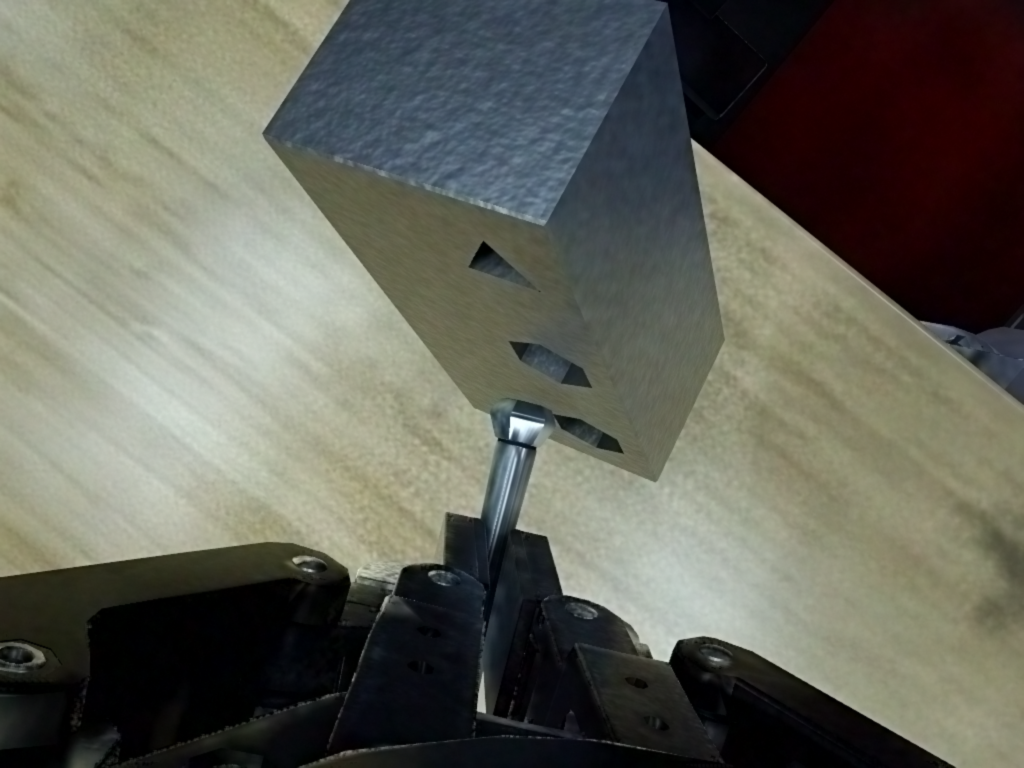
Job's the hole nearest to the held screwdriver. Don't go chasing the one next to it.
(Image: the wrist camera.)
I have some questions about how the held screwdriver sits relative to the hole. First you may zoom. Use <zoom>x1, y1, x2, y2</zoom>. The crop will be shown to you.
<zoom>330, 300, 620, 590</zoom>
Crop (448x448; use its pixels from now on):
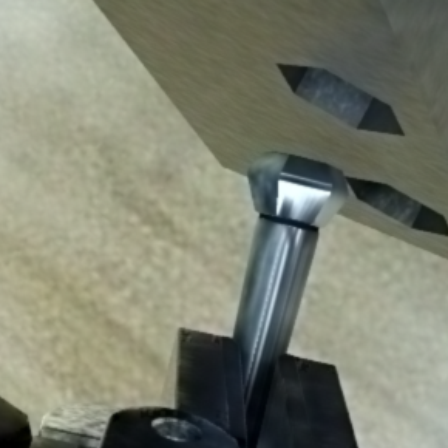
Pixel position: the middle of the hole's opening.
(340, 99)
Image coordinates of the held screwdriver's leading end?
(304, 158)
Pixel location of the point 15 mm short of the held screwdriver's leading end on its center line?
(274, 283)
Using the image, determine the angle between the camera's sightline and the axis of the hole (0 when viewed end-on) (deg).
73.3°
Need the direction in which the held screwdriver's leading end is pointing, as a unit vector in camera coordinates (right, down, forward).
[0.23, -0.97, 0.08]
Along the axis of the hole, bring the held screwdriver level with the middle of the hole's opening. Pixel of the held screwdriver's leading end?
(330, 108)
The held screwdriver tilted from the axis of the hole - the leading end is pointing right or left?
left
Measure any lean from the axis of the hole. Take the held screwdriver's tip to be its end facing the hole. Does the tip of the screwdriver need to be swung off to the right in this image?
Yes.
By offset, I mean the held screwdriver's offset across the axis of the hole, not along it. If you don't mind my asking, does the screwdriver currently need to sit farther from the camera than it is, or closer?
closer
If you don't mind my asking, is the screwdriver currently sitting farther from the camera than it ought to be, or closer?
farther
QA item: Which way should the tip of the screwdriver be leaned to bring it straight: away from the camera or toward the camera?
The tip should be leaned 10.5° away from the camera.
